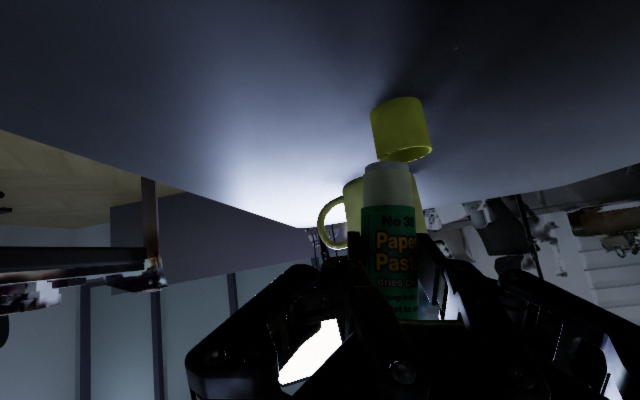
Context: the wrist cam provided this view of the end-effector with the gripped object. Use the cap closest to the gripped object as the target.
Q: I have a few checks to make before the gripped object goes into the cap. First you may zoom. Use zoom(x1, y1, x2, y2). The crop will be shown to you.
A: zoom(260, 100, 490, 330)
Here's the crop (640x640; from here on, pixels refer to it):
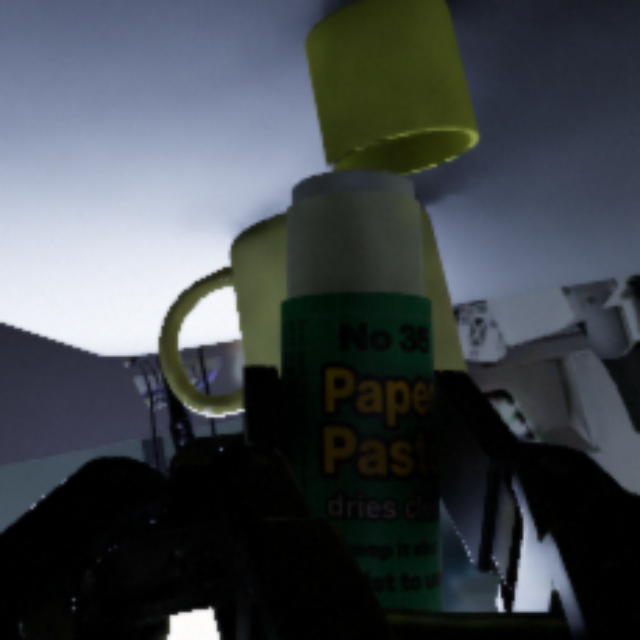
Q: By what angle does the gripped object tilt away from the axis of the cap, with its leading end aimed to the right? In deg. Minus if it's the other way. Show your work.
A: Leading end at [351, 186]
50 mm back along its center line: [357, 430]
If it were straight, that would be at [399, 428]
The difference has a component of 41.4 px to the left
At about 5.2 px/mm, that's 41.4 / 5.2 = 8.0 mm
Its back end leans asin(8.0 / 50) = 9° that way, so its leading end points to the right
Answer: 9
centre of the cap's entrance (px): [401, 156]
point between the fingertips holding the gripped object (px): [350, 413]
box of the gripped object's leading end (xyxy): [291, 167, 413, 202]
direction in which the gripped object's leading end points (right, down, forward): [0.02, -0.98, 0.18]
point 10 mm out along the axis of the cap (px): [411, 202]
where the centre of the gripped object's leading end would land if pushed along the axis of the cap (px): [348, 168]
